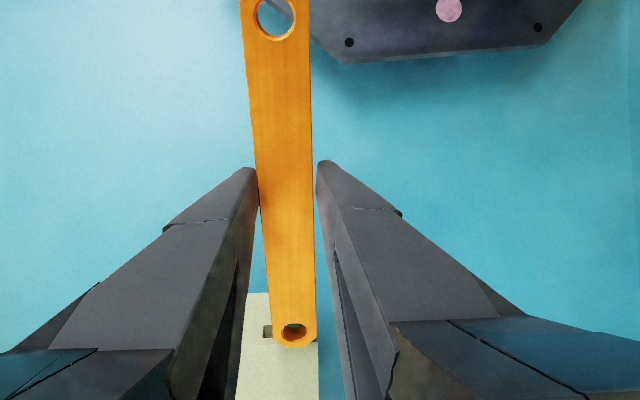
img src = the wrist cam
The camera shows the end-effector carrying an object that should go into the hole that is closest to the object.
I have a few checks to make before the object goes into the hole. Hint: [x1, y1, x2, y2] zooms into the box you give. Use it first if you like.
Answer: [200, 210, 390, 400]
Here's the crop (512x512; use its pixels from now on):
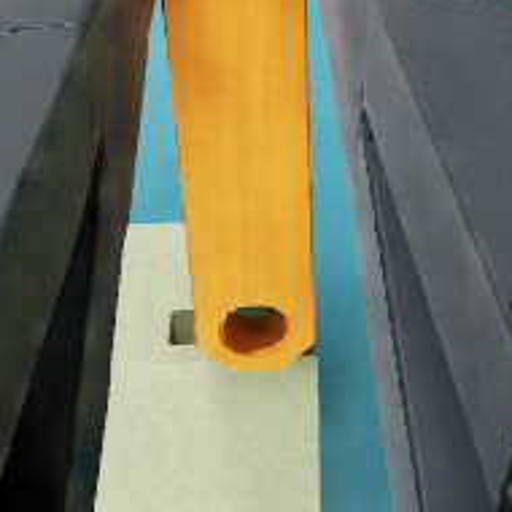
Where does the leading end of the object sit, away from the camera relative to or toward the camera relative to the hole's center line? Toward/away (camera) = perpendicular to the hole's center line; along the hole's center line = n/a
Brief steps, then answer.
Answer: Leading end at (257,351), hole at (225,325)
Gap along the axis ≈ 2.1 mm
Pushed straight in, it lands at (258,365)
Its miss has a component of 43.0 px toward the camera
Scale that way ≈ 5.48 px/mm
Offset = 43.0 / 5.48 = 7.8 mm
=> Toward
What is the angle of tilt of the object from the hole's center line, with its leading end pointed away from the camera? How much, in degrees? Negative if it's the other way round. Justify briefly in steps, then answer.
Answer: Leading end at (257,351)
30 mm back along its center line: (245,160)
If it were straight, that would be at (249,140)
The difference has a component of 17.9 px toward the camera
At about 4.7 px/mm, that's 17.9 / 4.7 = 3.8 mm
Its rear end leans asin(3.8 / 30) = 7° that way, so its leading end points away from the camera
=> 7
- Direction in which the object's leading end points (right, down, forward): [0.01, 0.88, 0.48]
